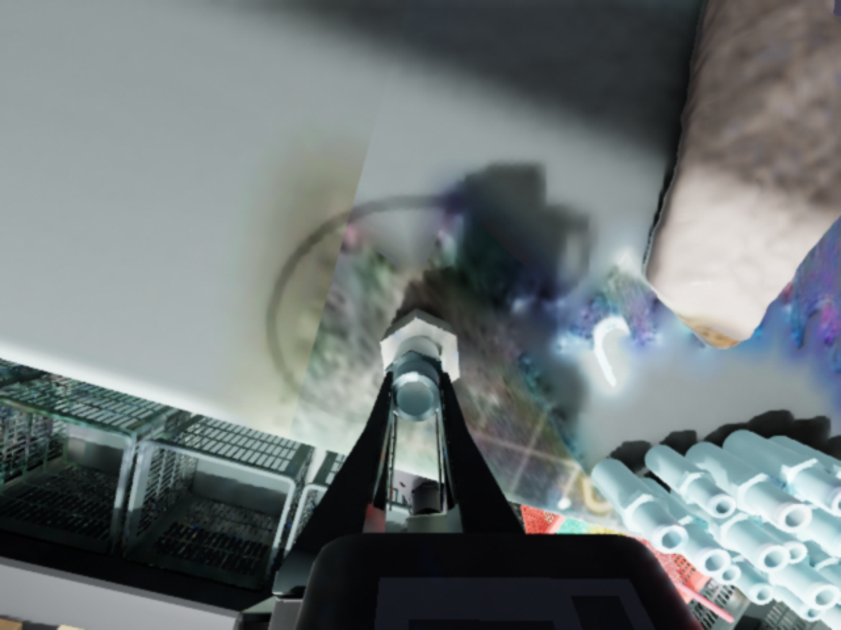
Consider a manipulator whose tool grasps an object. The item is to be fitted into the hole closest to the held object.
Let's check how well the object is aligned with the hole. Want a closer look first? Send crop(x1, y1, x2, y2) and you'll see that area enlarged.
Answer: crop(340, 310, 480, 450)
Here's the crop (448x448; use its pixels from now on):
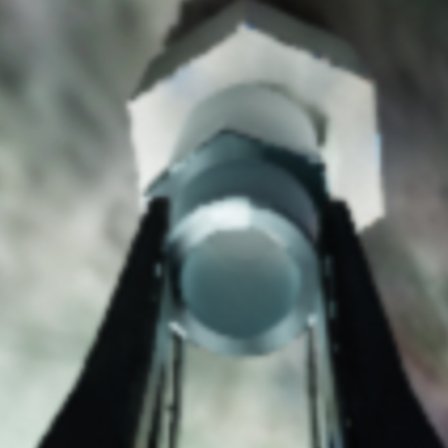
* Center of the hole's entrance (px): [258, 160]
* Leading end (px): [246, 154]
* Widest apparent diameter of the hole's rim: 165 px
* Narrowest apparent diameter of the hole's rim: 156 px
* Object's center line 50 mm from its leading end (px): [242, 251]
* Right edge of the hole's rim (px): [340, 156]
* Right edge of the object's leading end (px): [317, 151]
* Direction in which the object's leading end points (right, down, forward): [0.00, -0.15, 0.99]

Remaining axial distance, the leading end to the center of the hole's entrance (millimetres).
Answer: Can't tell exactly at this size: roughly 0 to 5 mm. A closer look would settle it.
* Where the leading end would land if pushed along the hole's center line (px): [246, 153]

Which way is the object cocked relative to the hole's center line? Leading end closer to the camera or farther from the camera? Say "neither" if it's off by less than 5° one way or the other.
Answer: neither

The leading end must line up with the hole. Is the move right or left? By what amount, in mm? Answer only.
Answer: Right, 2.5 mm

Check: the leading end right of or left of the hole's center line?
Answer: Left
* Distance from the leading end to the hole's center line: 3.1 mm
